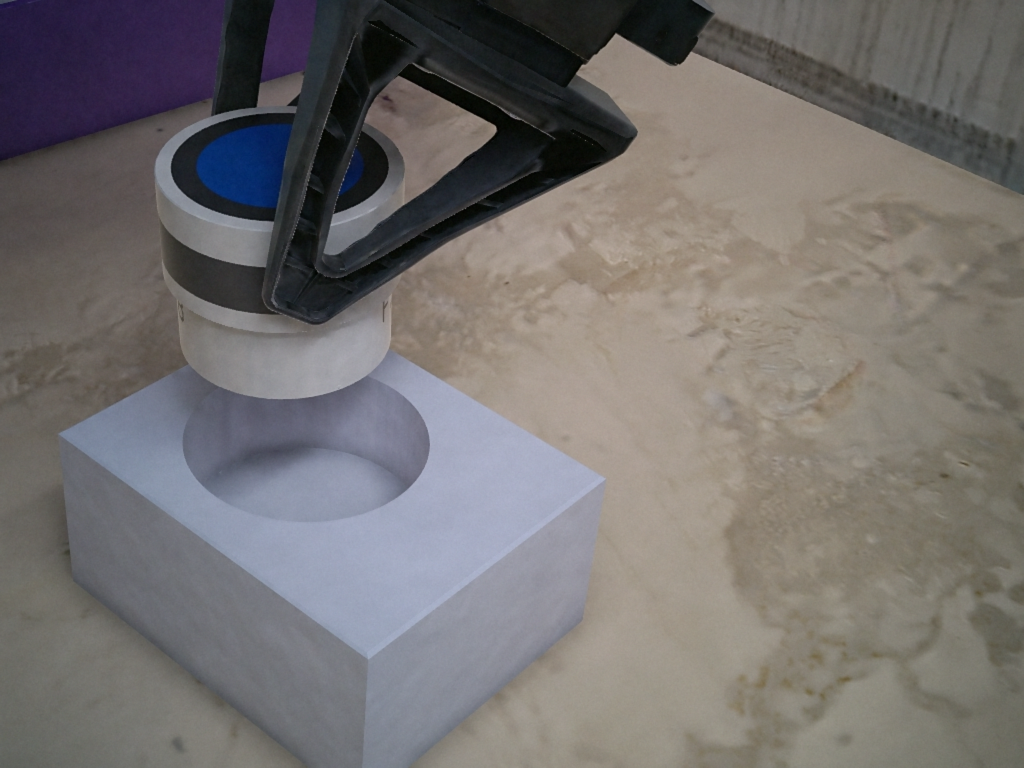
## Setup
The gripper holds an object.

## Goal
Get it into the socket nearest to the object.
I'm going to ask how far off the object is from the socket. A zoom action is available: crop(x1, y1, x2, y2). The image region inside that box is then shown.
crop(130, 130, 670, 670)
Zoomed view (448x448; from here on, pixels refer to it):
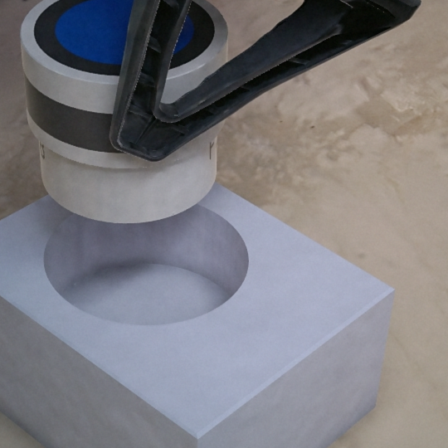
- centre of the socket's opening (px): (147, 256)
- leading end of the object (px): (129, 171)
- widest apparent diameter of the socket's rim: 205 px
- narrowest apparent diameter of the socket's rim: 130 px
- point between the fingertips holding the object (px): (108, 85)
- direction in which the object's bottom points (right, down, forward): [-0.06, 0.79, 0.61]
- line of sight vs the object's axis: 54°
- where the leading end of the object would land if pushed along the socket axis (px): (129, 245)
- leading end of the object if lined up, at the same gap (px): (148, 181)
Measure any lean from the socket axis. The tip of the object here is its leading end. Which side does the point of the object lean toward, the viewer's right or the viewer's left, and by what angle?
The viewer's right, 2°
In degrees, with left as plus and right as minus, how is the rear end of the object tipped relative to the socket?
+2°
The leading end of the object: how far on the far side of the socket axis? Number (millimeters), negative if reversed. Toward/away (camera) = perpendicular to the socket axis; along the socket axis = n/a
5
